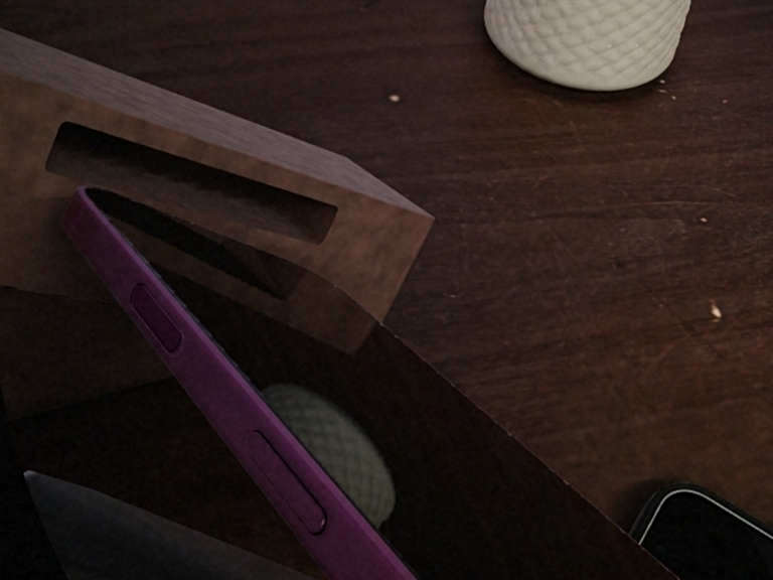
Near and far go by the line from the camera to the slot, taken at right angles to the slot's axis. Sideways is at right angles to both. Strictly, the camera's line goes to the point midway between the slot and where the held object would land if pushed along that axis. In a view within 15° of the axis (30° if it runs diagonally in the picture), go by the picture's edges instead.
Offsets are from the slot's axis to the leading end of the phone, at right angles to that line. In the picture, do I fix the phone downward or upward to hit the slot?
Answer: Fix it upward in the picture.

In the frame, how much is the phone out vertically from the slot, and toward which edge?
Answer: 9.6 mm, toward the bottom edge

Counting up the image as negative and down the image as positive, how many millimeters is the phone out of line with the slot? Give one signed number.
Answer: +9.6 mm

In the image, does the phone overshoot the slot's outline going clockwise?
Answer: Yes.

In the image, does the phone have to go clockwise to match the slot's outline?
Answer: No.
